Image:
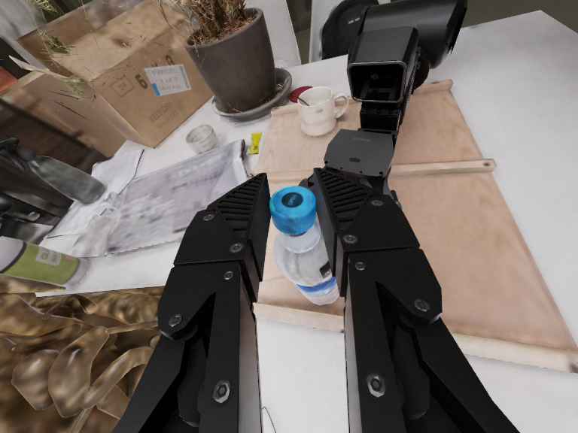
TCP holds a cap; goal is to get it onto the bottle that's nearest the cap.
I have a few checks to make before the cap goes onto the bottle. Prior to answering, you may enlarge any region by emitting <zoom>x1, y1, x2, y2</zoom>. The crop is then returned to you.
<zoom>240, 180, 340, 280</zoom>
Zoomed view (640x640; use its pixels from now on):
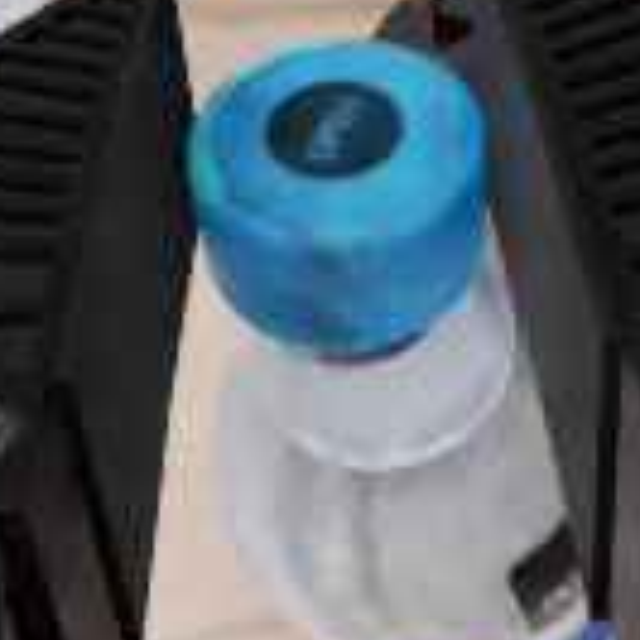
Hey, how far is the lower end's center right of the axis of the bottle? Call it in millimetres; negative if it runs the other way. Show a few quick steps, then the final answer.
Lower end at (345, 238), bottle at (355, 281)
Gap along the axis ≈ 8.4 mm
Pushed straight on, it lands at (360, 275)
Its miss has a component of 6.7 px right
Scale that way ≈ 8.62 px/mm
Offset = 6.7 / 8.62 = 0.8 mm
=> +0.8
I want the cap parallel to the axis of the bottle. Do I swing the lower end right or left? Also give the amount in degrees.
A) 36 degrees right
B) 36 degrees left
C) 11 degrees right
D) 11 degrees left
C
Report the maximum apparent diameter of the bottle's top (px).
215
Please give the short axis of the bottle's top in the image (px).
182
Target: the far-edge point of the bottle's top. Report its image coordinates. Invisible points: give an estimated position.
(322, 199)
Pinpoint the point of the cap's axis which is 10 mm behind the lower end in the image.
(338, 176)
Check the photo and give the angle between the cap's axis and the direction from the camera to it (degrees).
41
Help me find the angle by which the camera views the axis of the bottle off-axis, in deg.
32
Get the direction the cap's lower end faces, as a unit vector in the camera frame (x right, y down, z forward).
[0.09, 0.65, 0.76]
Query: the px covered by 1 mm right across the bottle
8.6
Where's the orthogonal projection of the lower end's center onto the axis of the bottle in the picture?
(340, 244)
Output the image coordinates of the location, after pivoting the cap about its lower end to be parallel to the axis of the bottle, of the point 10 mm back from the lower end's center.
(325, 188)
